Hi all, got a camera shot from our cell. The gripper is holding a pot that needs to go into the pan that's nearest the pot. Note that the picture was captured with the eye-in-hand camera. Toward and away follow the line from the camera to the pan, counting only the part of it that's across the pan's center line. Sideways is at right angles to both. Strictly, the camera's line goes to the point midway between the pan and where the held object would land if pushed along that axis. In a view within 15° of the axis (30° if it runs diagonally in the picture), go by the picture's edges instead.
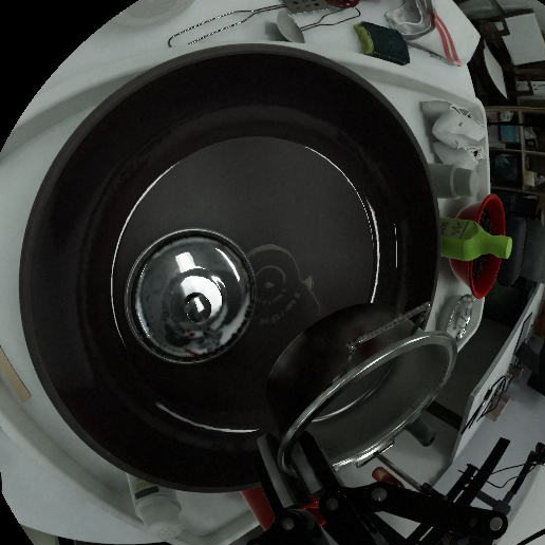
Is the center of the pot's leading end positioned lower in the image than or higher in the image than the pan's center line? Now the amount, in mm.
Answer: 19 mm lower
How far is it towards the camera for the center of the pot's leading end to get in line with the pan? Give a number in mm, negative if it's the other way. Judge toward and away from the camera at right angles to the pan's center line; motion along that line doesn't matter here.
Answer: 13
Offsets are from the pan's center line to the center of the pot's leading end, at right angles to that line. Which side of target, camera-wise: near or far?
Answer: Far.
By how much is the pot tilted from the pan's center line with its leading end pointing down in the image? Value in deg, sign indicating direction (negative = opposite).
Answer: -15
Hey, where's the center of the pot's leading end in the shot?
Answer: [340, 369]
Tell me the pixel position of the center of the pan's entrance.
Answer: [308, 309]
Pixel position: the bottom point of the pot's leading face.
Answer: [289, 418]
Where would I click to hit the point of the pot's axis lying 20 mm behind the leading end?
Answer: [361, 395]
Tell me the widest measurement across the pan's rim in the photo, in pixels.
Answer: 445
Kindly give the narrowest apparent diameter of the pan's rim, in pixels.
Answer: 391
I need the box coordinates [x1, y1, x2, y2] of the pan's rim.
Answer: [30, 53, 438, 487]
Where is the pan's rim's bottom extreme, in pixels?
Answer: [202, 488]
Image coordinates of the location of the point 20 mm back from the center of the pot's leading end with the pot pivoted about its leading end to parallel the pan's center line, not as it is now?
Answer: [366, 387]
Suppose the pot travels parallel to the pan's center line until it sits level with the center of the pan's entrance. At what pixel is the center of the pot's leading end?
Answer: [305, 344]
